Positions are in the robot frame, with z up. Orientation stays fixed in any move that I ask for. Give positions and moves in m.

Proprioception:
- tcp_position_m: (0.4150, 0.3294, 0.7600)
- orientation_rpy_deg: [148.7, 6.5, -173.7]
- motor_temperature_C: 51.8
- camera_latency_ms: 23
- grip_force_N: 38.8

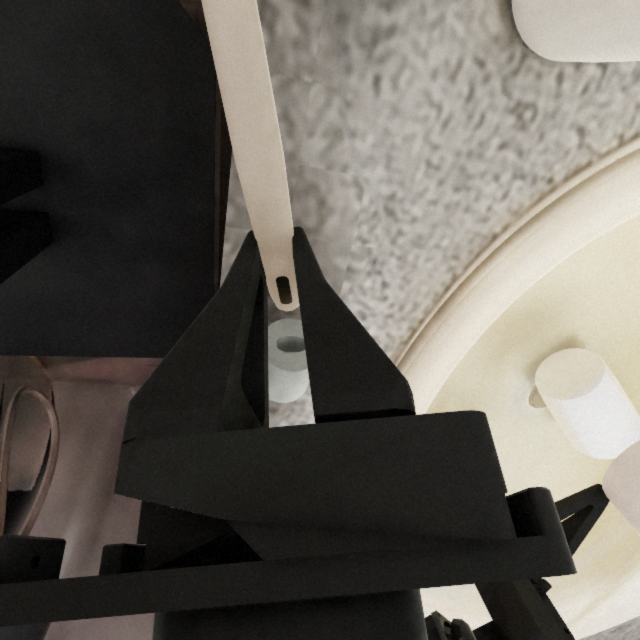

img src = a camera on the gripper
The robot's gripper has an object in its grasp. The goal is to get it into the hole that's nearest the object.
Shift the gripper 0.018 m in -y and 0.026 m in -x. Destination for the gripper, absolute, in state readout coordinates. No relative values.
(0.3890, 0.3114, 0.7600)
